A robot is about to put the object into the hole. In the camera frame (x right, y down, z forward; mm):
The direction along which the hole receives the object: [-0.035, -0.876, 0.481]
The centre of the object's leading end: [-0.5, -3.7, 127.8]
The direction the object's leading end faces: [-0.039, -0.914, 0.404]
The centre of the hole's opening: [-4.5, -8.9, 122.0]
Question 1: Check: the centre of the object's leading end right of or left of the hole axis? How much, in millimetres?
Right, 4.0 mm
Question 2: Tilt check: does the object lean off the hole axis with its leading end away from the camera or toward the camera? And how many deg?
Toward, 5°
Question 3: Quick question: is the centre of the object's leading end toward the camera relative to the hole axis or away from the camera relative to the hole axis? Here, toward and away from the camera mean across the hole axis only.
Away
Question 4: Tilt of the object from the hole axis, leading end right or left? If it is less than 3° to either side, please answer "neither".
neither
